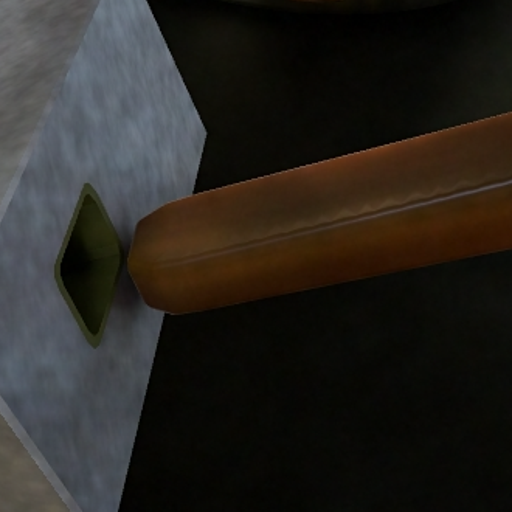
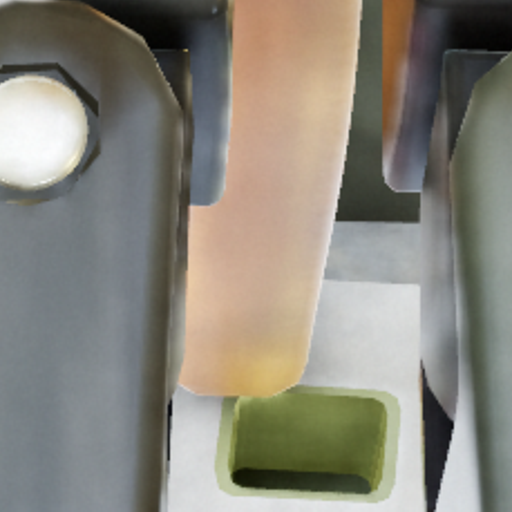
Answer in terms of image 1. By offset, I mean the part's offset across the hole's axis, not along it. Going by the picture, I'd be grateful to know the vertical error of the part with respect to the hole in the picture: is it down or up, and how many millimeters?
Down, 1 mm
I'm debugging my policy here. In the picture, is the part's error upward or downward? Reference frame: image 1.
Downward
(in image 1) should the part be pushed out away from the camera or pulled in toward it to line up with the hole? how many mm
pulled in toward the camera, 8 mm
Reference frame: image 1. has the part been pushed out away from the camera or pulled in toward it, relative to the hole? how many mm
pushed out away from the camera, 8 mm
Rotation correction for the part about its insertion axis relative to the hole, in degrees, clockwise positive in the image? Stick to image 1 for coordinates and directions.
+1.5
